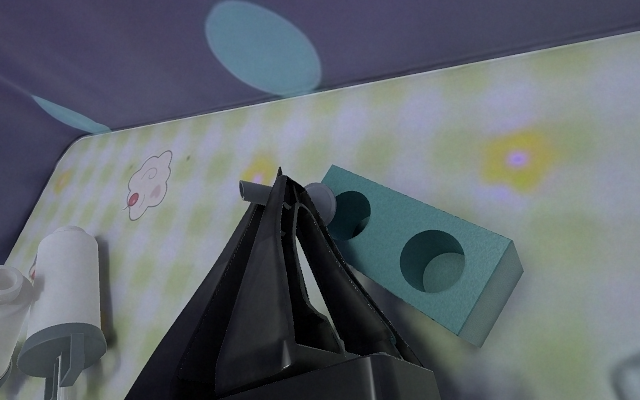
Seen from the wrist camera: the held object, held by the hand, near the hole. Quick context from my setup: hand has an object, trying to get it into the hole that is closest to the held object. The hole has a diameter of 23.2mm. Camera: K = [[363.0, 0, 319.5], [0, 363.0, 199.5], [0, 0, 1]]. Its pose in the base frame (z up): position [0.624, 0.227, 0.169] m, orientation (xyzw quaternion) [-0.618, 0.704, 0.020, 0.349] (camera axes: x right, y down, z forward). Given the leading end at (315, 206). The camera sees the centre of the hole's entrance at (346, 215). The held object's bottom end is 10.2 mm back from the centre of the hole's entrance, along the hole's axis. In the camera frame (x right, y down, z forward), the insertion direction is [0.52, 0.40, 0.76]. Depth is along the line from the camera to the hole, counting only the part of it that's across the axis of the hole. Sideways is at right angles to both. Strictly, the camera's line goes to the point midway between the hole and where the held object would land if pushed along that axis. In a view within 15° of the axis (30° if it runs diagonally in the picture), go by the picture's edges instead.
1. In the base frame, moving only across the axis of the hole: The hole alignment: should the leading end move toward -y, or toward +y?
-y

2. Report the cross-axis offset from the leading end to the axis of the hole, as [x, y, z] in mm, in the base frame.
[-2.2, -9.4, 0.0]

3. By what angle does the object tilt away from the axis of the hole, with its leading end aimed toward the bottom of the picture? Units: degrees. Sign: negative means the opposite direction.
-12.4

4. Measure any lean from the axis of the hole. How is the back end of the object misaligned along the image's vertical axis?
Tilted down

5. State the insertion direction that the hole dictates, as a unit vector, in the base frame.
[0.00, 0.00, -1.00]

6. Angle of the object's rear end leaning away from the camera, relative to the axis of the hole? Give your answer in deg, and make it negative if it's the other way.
-11.2

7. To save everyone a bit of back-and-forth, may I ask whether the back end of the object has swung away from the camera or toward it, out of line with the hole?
Toward

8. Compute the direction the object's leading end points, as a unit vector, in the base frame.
[0.29, -0.02, -0.96]

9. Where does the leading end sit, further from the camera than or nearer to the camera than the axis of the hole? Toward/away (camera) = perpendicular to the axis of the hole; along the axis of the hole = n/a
further

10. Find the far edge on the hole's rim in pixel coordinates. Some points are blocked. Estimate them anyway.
(329, 202)

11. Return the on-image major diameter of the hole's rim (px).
54

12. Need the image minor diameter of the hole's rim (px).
43

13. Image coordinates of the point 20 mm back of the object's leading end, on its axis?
(288, 200)

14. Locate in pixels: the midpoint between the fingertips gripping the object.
(279, 193)

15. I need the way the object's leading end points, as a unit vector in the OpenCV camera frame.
[0.51, 0.13, 0.85]

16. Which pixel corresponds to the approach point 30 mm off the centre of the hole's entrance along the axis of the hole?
(309, 185)

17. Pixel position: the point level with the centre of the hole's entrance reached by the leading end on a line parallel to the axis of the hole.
(327, 215)

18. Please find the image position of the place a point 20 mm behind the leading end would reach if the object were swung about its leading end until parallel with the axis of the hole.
(288, 186)
